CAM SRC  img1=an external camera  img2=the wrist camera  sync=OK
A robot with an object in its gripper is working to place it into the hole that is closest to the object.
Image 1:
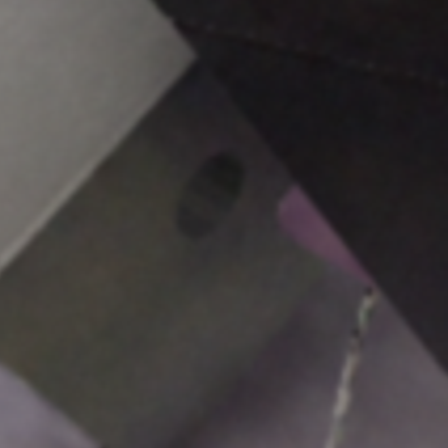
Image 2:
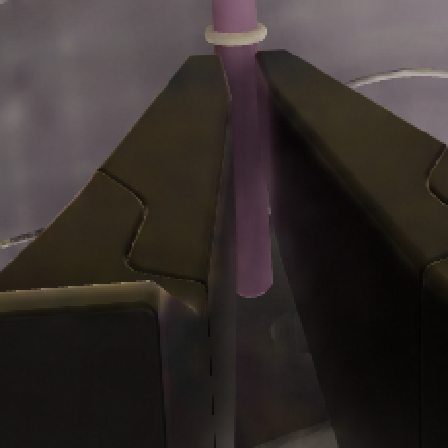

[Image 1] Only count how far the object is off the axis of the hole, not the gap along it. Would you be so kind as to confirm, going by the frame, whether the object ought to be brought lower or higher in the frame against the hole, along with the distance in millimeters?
Lower, 3.0 mm

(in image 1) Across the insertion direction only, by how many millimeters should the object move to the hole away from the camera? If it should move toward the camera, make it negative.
-6.0 mm
